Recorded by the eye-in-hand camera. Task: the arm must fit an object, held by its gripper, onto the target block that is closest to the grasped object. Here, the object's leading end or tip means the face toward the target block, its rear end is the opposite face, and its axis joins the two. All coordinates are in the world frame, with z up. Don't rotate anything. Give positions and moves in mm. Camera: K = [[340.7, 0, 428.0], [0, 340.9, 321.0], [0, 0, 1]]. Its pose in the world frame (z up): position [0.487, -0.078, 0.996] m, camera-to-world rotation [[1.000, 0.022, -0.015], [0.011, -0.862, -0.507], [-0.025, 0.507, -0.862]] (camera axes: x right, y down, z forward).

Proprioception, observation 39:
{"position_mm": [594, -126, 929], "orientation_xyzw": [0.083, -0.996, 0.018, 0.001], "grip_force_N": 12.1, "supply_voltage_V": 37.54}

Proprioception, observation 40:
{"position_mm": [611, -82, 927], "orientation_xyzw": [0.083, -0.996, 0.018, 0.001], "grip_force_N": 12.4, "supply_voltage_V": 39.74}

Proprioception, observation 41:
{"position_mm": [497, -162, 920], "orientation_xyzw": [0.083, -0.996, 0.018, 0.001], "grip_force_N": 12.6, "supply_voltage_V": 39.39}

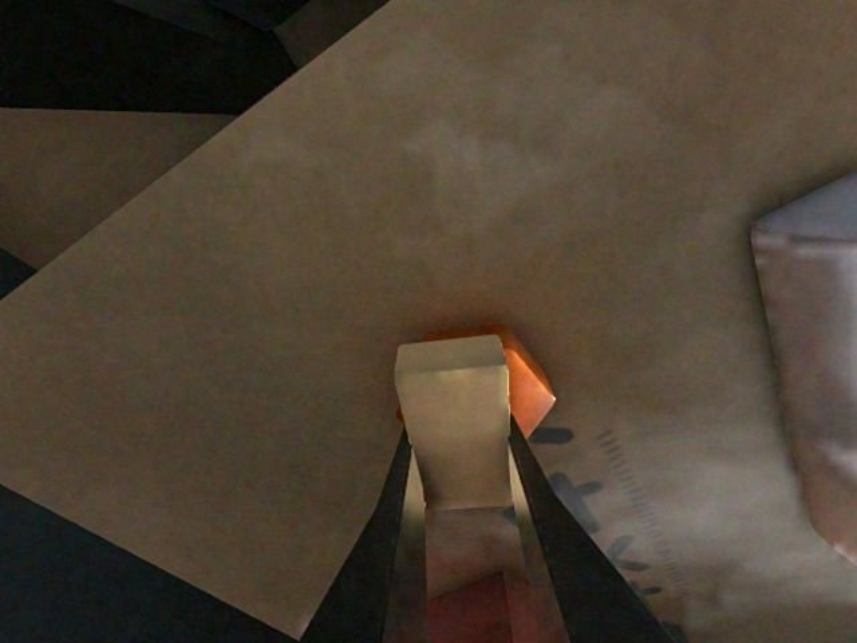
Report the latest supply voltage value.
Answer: 39.39 V
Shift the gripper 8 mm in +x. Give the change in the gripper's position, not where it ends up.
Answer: [8, 0, 0]
